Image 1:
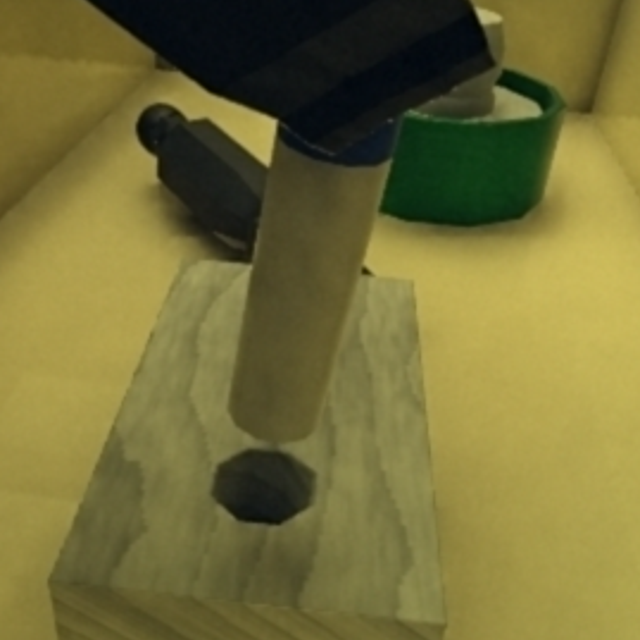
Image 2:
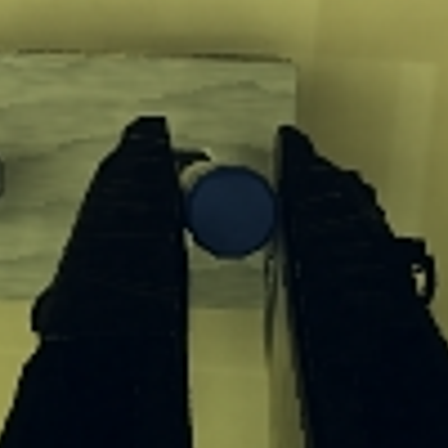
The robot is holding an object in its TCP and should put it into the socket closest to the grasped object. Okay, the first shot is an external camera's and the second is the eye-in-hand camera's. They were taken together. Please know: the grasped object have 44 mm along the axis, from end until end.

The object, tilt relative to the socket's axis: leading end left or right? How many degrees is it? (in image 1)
6.9 degrees left
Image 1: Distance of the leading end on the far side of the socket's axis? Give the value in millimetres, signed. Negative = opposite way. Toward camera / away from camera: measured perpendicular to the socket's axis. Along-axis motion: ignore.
-2.6
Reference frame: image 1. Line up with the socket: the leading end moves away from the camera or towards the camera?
away
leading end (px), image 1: (273, 412)
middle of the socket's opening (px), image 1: (264, 483)
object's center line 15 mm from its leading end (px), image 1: (303, 277)
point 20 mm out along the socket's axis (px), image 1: (273, 323)
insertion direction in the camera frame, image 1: [-0.06, 0.83, 0.56]
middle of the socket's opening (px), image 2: (187, 185)
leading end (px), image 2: (206, 194)
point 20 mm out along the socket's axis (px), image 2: (187, 209)
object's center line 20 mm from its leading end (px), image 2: (216, 200)
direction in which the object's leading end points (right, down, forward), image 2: [0.02, 0.02, 1.00]
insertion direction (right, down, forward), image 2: [0.05, -0.10, 0.99]
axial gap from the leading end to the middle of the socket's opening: 11.7 mm
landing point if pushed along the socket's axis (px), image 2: (205, 181)
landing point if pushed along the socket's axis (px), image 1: (267, 501)
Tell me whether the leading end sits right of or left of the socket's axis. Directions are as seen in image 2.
right
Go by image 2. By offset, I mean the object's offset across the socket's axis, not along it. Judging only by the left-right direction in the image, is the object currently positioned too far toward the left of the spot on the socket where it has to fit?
No
